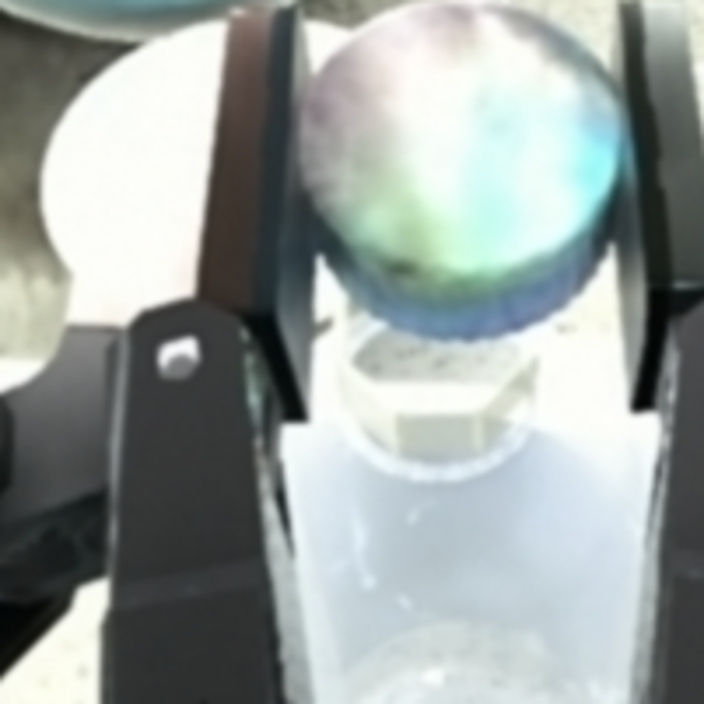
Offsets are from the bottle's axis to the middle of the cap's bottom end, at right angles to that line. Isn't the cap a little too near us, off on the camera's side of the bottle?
Yes
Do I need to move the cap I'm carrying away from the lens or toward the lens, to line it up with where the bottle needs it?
I need to move it away from the lens.
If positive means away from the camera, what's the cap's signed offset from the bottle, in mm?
-6 mm
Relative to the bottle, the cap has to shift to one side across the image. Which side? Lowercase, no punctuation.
left
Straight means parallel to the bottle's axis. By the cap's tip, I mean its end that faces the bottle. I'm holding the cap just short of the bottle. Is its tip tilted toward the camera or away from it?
Away from the camera.
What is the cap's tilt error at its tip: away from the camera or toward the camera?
The tip is off by 9° away from the camera.
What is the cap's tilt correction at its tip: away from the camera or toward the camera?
The tip needs 9° toward the camera.
